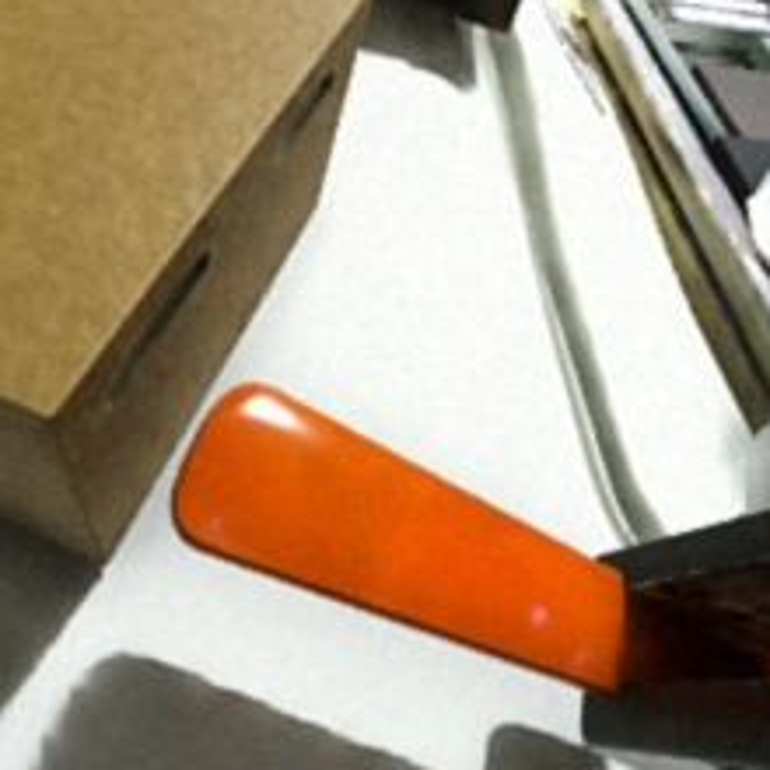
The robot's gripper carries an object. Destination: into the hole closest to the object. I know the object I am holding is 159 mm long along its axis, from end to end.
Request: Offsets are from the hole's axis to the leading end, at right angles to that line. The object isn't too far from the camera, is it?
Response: Yes, it is.
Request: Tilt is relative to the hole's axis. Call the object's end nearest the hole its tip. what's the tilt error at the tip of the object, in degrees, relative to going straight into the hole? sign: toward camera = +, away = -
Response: +8°
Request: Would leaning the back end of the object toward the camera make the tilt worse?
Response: No
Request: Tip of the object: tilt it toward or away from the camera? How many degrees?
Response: Away, 8°
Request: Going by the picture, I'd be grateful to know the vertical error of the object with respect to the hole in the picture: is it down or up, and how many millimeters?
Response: Down, 11 mm
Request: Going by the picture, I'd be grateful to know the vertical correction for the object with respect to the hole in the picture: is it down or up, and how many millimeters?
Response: Up, 11 mm
